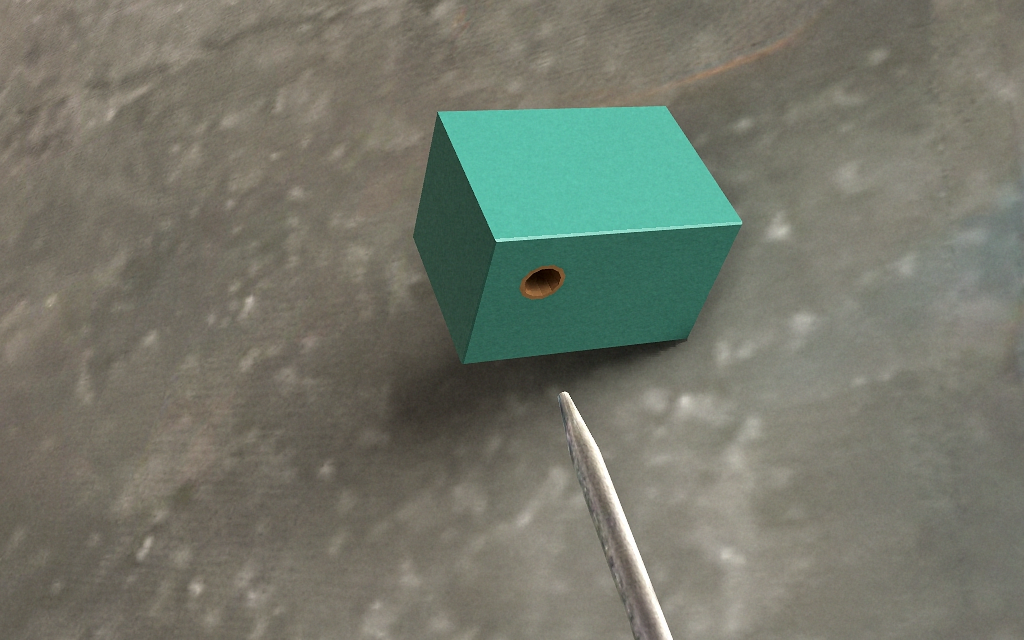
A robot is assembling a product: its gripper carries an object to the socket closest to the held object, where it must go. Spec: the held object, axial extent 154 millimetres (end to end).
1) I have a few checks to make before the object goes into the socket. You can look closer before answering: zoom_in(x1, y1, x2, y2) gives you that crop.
zoom_in(350, 170, 730, 550)
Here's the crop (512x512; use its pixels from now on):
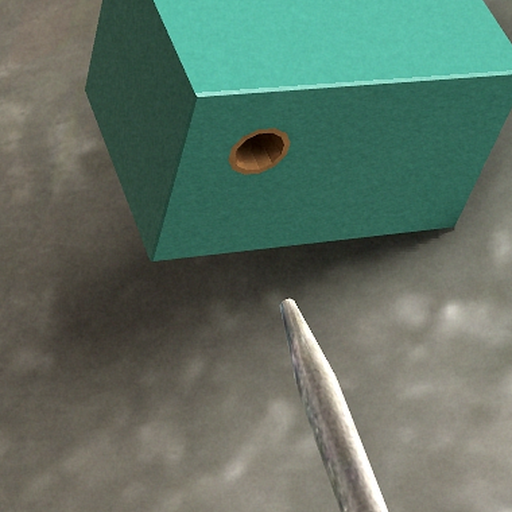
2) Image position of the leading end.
(287, 304)
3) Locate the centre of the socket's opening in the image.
(259, 151)
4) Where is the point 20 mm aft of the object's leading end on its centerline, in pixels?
(331, 422)
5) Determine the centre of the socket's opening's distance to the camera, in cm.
21.0 cm
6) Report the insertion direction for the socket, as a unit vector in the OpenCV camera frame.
[-0.32, -0.73, 0.61]
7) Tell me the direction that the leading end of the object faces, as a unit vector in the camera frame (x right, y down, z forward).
[-0.23, -0.66, 0.71]
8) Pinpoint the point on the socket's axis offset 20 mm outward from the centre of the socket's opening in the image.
(308, 256)
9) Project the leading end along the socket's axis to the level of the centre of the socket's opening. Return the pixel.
(221, 157)
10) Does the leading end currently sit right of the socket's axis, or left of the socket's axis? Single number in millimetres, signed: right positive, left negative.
-5.2
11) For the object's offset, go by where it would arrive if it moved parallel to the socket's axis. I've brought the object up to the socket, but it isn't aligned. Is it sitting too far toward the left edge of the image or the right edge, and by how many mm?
The left edge, 5.2 mm
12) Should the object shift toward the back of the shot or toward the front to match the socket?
Toward the back
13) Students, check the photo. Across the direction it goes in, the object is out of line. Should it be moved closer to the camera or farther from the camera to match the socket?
Farther
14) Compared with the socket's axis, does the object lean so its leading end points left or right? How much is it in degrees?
3 degrees right
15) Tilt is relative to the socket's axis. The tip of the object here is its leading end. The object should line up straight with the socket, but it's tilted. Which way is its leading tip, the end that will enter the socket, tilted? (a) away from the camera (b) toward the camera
a
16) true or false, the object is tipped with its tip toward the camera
false
